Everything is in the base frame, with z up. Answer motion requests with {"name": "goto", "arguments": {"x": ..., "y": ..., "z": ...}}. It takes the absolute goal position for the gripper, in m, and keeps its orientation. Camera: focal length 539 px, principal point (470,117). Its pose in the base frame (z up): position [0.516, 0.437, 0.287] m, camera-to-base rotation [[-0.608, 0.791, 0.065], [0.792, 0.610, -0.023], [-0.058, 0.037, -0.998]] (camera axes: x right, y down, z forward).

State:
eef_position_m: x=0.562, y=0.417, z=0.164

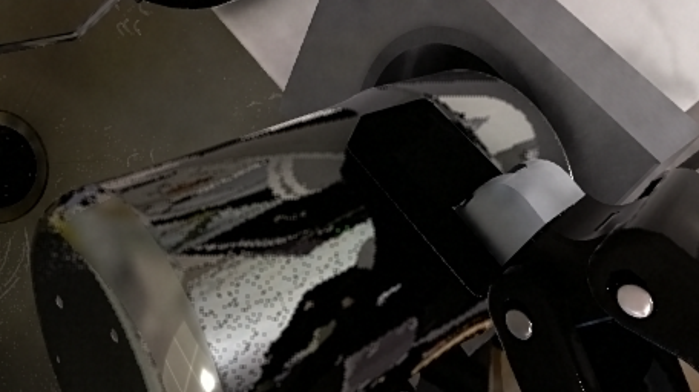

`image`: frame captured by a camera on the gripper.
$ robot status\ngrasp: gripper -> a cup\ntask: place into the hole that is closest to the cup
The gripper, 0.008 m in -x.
{"name": "goto", "arguments": {"x": 0.554, "y": 0.417, "z": 0.164}}

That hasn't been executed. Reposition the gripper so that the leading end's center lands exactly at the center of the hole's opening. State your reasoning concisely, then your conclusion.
Now at x=0.562, y=0.417, z=0.164
Move by x=0.001, y=-0.012, z=-0.013
x: 0.562 + 0.001 = 0.563
y: 0.417 - 0.012 = 0.405
z: 0.164 - 0.013 = 0.151
So: {"name": "goto", "arguments": {"x": 0.563, "y": 0.405, "z": 0.151}}
